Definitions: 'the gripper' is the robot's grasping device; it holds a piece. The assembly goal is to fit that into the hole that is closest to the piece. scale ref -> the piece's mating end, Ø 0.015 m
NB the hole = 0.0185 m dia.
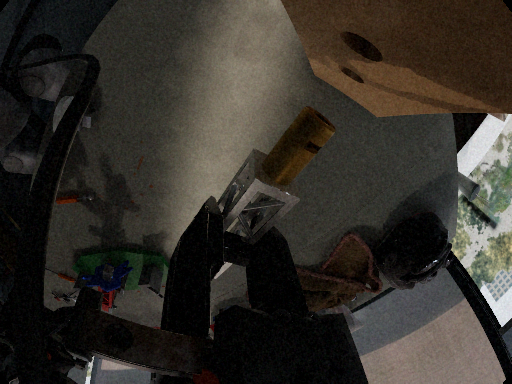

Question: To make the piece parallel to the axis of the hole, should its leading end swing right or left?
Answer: left
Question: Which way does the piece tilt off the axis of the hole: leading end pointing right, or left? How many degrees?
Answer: right, 6 degrees
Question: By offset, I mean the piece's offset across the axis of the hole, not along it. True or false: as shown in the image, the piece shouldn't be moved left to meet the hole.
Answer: False
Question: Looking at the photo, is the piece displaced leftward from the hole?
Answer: No
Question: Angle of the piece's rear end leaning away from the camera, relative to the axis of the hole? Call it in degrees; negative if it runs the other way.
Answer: 8
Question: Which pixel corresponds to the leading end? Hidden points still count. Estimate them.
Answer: (321, 117)
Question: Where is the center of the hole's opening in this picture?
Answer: (361, 46)
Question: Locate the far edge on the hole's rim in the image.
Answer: (357, 53)
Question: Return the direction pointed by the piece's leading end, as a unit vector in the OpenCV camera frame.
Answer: [0.52, -0.64, -0.57]
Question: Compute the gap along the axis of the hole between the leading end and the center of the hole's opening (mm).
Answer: 33 mm
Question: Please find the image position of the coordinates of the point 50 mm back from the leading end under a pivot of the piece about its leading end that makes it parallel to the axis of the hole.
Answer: (256, 215)
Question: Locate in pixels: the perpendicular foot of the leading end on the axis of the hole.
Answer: (318, 114)
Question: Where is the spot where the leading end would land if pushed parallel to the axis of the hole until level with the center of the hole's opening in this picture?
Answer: (365, 47)
